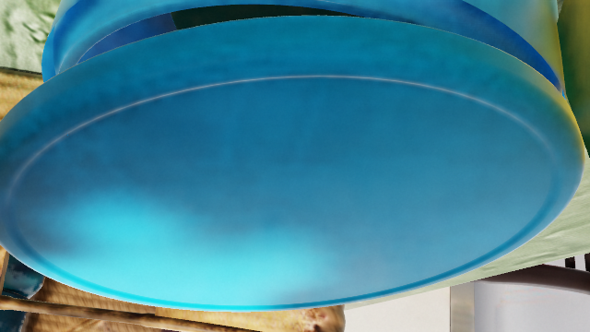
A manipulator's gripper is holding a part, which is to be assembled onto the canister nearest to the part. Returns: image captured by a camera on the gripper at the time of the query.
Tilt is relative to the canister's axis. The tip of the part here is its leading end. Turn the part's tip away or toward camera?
toward
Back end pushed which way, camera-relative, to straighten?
Away from the camera.
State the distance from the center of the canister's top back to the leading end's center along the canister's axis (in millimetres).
11.6 mm
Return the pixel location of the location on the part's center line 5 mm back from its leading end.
[288, 234]
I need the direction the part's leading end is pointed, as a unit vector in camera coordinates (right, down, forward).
[-0.07, -0.87, 0.49]
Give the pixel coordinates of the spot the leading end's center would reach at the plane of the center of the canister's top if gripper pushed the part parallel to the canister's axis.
[293, 153]
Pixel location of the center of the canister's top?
[296, 155]
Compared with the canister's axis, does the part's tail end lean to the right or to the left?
Right
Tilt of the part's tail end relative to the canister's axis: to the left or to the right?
Right
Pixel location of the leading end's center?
[286, 209]
